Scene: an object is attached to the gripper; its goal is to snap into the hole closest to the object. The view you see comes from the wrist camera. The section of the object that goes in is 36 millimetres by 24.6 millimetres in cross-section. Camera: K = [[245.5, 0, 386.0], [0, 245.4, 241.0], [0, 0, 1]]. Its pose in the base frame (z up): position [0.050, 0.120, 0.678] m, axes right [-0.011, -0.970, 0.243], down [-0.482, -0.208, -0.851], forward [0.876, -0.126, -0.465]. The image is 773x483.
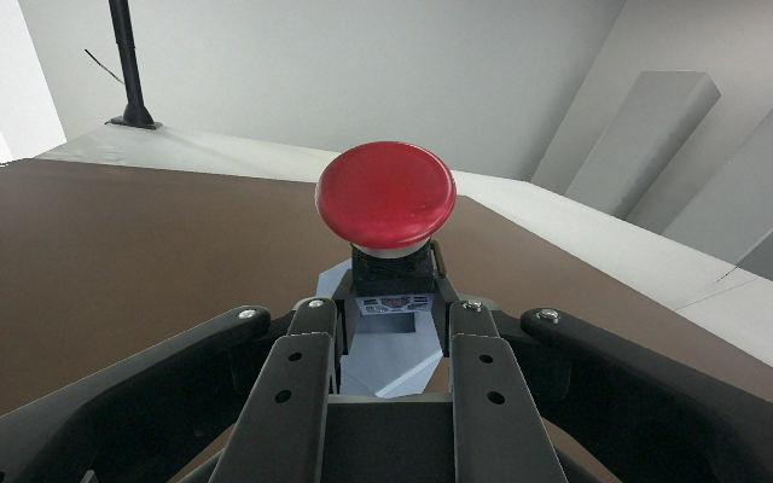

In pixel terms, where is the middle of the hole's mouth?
[377, 305]
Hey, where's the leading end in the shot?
[395, 292]
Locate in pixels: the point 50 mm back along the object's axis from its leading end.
[387, 239]
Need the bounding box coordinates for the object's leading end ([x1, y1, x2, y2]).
[362, 271, 431, 315]
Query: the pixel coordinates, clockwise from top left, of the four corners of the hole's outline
[343, 281], [413, 279], [416, 333], [336, 334]
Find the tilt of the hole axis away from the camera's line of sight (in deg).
22°
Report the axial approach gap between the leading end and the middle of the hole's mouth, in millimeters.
8.2 mm
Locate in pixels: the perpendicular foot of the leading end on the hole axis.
[375, 299]
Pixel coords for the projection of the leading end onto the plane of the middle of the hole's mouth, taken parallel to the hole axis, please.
[396, 298]
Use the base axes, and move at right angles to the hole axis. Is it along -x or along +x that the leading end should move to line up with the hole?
-x
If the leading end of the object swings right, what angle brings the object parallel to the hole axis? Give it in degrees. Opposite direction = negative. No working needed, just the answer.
-1
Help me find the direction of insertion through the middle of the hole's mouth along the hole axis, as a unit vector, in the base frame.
[0.43, -0.30, -0.85]
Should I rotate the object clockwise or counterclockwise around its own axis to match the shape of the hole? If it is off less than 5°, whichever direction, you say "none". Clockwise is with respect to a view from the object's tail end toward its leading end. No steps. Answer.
none
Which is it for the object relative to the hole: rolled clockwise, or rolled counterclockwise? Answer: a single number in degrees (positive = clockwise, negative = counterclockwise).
-2
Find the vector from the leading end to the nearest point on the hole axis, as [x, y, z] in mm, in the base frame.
[-2.6, 9.8, -4.8]
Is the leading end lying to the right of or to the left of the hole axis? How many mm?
right, 11.1 mm
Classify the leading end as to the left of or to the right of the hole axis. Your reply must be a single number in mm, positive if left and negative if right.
-11.1
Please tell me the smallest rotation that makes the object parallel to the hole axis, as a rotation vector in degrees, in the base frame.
[1, 1, 0]
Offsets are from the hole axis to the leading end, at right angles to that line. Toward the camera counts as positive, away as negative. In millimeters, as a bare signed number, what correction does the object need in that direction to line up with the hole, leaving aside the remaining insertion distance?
1.4
